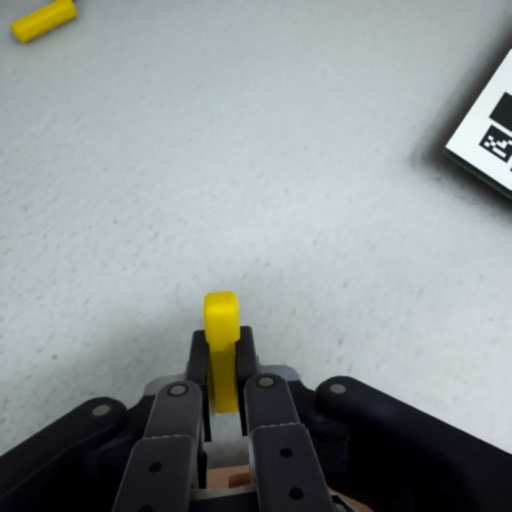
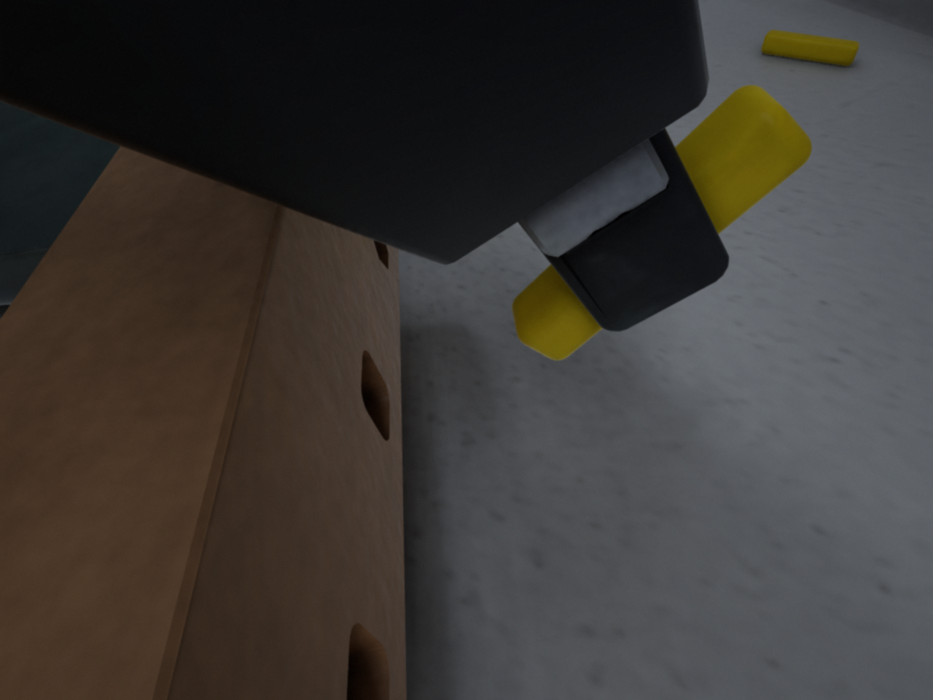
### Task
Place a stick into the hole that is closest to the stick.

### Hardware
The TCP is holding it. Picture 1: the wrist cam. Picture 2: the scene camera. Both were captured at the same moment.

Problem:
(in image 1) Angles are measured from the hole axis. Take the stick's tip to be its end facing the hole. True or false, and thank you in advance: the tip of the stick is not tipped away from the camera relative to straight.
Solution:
False
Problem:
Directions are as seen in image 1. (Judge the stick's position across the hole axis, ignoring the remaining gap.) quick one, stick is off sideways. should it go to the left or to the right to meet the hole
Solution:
to the right
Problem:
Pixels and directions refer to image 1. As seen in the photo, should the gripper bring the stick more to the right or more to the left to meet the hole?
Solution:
It should bring it more to the right.
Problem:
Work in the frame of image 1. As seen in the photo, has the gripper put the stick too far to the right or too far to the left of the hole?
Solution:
It has put it too far to the left.
